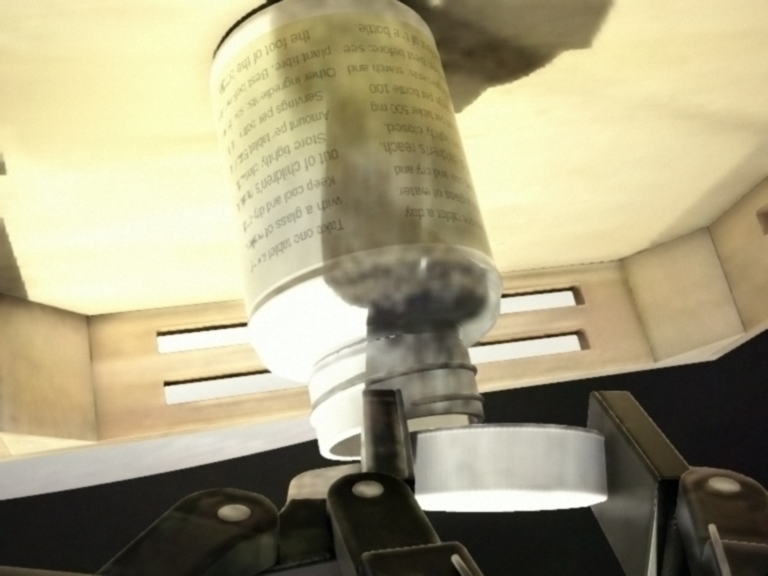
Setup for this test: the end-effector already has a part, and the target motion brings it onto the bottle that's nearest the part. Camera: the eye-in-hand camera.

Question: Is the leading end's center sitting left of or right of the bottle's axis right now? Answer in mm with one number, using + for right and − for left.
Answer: 17.5
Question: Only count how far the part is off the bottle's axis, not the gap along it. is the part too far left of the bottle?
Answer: no
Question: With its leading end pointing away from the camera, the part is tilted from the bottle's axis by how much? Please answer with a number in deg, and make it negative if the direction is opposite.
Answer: -2
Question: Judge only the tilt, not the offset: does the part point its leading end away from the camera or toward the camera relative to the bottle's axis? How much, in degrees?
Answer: toward, 2 degrees
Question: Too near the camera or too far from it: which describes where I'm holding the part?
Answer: Too near the camera.
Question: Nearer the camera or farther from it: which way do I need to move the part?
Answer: Farther from it.
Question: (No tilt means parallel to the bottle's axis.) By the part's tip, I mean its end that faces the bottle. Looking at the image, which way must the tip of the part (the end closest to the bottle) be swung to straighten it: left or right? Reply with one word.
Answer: left
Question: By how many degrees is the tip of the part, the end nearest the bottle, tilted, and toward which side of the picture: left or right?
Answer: 12° to the right
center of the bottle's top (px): (403, 437)
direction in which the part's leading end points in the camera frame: [-0.01, -0.95, 0.31]
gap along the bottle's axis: 7.9 mm
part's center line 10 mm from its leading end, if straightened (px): (509, 494)
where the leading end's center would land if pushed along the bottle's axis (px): (485, 400)
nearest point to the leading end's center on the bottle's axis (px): (411, 475)
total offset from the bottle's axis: 24.4 mm
